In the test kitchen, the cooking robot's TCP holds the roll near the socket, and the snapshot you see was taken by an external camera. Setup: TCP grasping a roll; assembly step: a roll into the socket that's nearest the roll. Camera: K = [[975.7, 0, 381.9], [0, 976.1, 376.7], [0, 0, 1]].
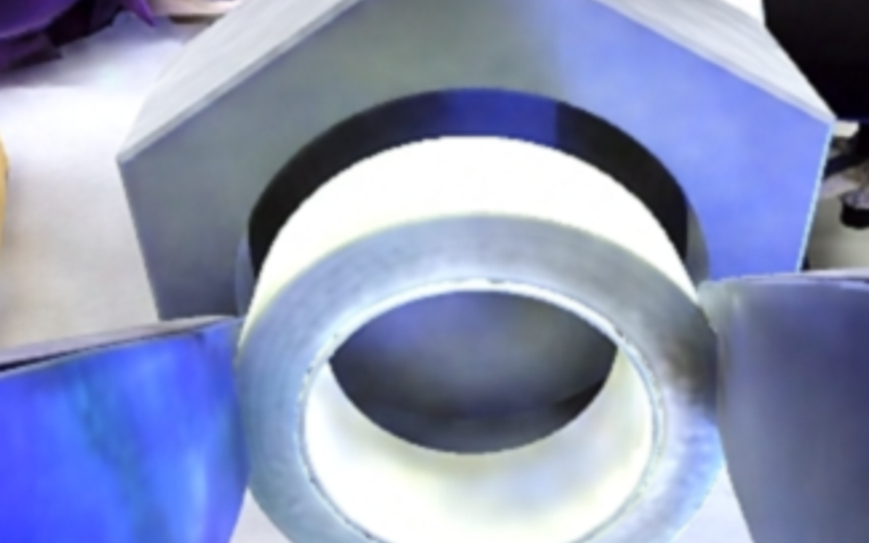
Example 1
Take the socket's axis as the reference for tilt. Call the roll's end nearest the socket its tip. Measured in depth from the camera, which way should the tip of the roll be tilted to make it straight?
Toward the camera
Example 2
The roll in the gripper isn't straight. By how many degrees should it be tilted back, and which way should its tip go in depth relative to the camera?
5°, tip toward the camera
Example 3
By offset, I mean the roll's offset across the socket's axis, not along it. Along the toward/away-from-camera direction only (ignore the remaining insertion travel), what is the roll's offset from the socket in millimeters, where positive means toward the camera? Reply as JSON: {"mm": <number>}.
{"mm": -0.7}
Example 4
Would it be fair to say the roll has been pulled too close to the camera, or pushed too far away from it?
pushed
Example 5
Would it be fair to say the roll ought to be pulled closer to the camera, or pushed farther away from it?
pulled
